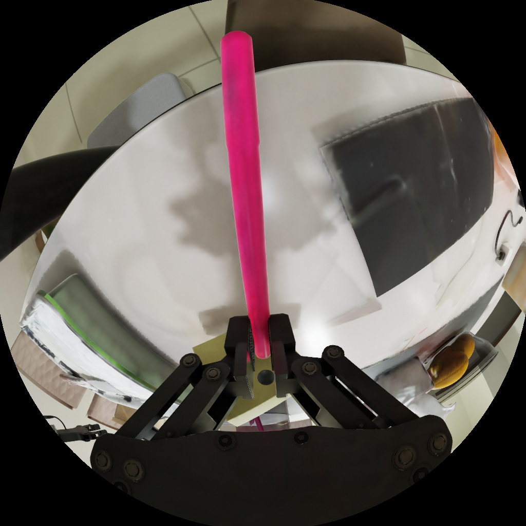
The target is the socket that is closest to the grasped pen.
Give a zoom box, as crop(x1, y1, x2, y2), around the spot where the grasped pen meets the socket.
crop(210, 310, 310, 410)
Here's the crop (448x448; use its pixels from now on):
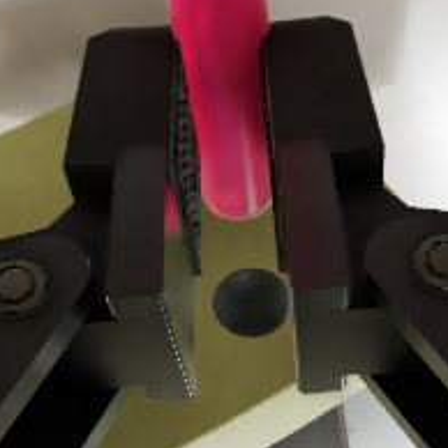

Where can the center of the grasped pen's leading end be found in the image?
(240, 197)

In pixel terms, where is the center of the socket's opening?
(252, 302)

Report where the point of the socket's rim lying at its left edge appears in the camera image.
(215, 306)

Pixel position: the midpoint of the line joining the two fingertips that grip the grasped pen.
(225, 47)

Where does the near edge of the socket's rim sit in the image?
(256, 334)

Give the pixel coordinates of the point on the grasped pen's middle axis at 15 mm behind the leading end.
(230, 119)

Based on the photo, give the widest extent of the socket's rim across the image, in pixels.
73

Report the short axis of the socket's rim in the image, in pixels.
63

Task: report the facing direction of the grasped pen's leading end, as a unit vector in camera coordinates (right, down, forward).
[0.06, 0.88, 0.48]

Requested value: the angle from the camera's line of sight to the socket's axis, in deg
21

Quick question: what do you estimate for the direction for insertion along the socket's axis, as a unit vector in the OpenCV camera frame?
[0.06, 0.83, 0.56]

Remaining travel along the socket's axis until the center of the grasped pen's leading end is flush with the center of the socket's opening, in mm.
25.3 mm

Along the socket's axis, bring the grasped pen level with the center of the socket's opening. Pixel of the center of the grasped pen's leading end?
(250, 277)

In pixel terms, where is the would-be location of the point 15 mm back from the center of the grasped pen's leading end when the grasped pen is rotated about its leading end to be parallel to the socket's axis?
(231, 130)

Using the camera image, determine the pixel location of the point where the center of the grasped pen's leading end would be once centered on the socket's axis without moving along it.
(241, 226)

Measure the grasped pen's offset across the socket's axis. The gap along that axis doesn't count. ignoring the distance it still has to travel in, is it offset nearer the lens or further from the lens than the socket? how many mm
further from the lens, 3.9 mm

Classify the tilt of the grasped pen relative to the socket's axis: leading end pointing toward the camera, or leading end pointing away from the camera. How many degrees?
5 degrees toward

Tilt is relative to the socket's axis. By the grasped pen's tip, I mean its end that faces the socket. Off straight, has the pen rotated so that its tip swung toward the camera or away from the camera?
Toward the camera

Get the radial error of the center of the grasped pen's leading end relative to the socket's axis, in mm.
3.9
